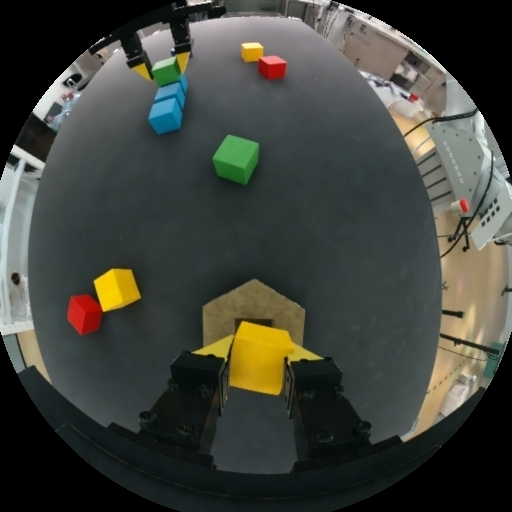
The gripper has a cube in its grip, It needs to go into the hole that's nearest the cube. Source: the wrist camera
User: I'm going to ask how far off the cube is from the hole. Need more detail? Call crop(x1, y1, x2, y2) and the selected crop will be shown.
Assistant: crop(220, 290, 320, 390)
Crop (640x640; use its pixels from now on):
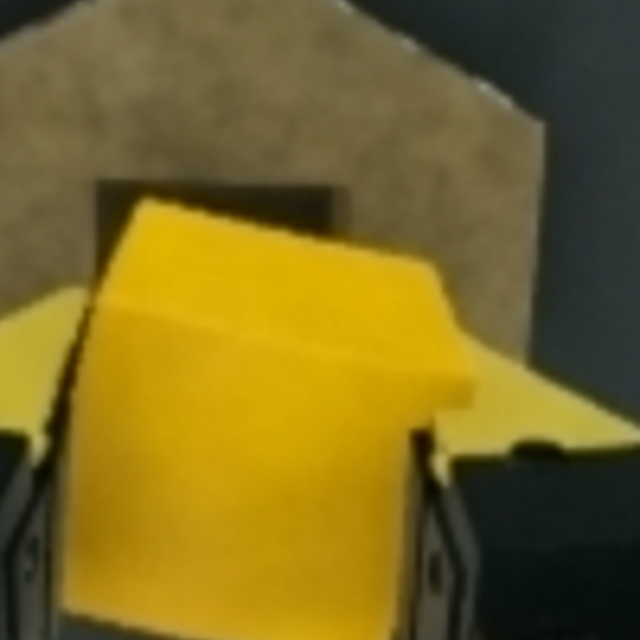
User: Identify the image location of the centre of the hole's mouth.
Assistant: [212, 307]
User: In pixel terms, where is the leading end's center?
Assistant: [252, 364]
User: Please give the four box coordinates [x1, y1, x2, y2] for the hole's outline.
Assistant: [79, 177, 351, 423]
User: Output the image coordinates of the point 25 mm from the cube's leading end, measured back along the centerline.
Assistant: [246, 477]
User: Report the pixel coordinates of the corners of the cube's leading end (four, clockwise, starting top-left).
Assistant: [140, 195], [434, 261], [357, 513], [78, 451]
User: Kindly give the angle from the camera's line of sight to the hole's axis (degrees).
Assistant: 21°
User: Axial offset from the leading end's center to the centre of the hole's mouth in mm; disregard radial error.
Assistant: 19 mm
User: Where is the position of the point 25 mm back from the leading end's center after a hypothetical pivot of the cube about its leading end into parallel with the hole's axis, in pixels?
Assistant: [266, 479]
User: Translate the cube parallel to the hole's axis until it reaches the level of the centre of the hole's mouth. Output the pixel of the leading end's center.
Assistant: [245, 303]
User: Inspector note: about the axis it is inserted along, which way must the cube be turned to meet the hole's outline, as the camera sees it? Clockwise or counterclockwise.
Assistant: counterclockwise
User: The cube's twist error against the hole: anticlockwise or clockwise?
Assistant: The twist error is clockwise.
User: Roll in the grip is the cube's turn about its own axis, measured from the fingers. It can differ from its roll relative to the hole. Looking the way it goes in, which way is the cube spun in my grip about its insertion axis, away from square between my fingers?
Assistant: Clockwise
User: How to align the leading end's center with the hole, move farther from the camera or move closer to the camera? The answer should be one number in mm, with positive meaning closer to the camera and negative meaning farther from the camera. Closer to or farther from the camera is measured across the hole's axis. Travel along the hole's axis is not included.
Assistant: 0
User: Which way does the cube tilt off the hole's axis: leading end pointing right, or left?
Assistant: Right
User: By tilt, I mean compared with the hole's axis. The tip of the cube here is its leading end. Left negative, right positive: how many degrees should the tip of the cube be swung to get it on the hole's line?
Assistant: -4°
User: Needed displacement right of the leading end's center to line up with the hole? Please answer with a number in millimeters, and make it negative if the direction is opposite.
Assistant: -4
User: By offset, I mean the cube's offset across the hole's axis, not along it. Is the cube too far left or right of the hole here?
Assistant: right
